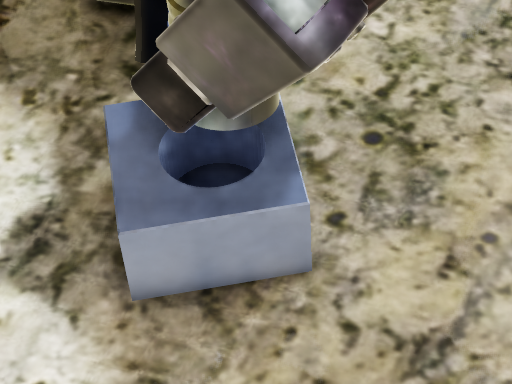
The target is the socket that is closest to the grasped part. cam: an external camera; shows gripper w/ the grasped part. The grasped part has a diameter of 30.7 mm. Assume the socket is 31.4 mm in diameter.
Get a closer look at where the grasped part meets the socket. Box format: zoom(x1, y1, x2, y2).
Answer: zoom(100, 0, 350, 250)
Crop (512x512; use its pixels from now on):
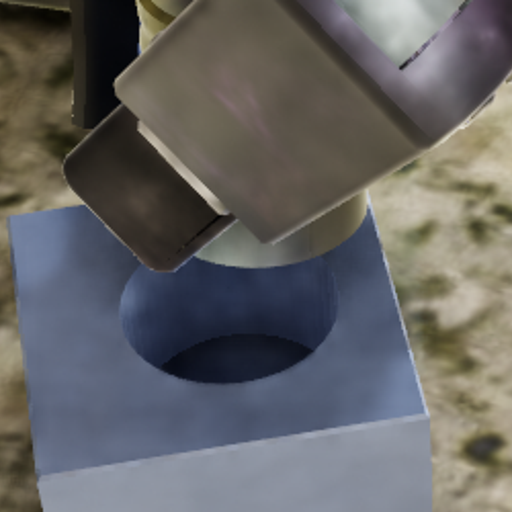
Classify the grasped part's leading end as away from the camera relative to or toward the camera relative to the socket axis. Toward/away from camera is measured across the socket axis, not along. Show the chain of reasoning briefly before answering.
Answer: Bottom at (260, 203), socket at (229, 303)
Gap along the axis ≈ 7.7 mm
Pushed straight in, it lands at (264, 242)
Its miss has a component of 56.8 px away from the camera
Scale that way ≈ 4.84 px/mm
Offset = 56.8 / 4.84 = 11.7 mm
Answer: Away
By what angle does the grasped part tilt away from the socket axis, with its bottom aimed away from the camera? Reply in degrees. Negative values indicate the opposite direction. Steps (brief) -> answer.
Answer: Bottom at (260, 203)
10 mm back along its center line: (257, 145)
If it were straight, that would be at (254, 150)
The difference has a component of 6.0 px away from the camera
At about 4.72 px/mm, that's 6.0 / 4.72 = 1.3 mm
Its upper end leans asin(1.3 / 10) = 7° that way, so its bottom points toward the camera
Answer: -7
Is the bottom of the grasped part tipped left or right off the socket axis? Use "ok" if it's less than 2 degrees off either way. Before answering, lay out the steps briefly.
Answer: Bottom at (260, 203)
10 mm back along its center line: (257, 145)
If it were straight, that would be at (254, 150)
The difference has a component of 3.4 px right
At about 7.13 px/mm, that's 3.4 / 7.13 = 0.5 mm
Its upper end leans asin(0.5 / 10) = 3° that way, so its bottom points left
Answer: Left
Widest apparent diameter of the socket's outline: 221 px
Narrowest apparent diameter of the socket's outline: 155 px
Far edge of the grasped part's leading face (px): (252, 143)
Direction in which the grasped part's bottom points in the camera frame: [0.02, 0.77, 0.64]
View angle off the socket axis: 45 degrees
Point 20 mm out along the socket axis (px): (217, 199)
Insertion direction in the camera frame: [0.06, 0.68, 0.73]
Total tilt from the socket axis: 8 degrees
